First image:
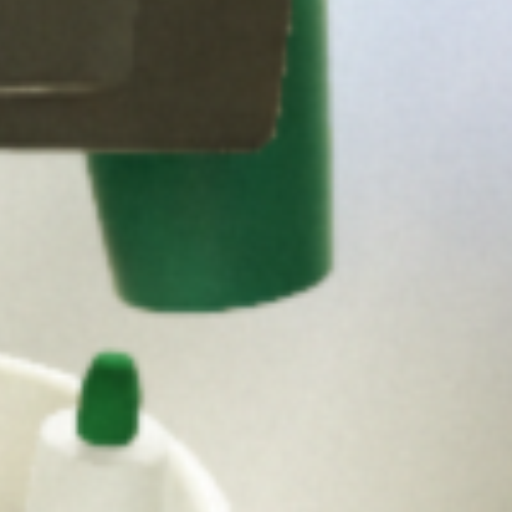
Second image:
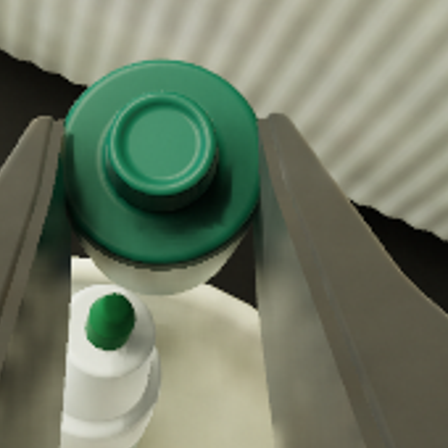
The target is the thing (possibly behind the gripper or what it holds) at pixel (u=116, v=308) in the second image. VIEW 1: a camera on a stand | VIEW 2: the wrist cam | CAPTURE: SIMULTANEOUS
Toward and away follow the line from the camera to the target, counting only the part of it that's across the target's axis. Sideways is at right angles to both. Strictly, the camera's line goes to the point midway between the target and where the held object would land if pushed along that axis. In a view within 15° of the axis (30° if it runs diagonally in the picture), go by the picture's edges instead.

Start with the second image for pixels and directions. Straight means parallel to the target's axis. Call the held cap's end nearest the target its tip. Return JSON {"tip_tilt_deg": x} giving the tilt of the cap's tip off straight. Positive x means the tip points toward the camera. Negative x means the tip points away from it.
{"tip_tilt_deg": -9.1}

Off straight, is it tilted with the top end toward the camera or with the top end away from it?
Top toward

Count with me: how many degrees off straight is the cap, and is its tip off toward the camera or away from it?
9.1 degrees, away from the camera.

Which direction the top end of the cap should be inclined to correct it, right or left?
It should be inclined to the right.

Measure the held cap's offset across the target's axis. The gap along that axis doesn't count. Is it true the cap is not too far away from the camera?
No

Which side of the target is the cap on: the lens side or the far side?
the far side
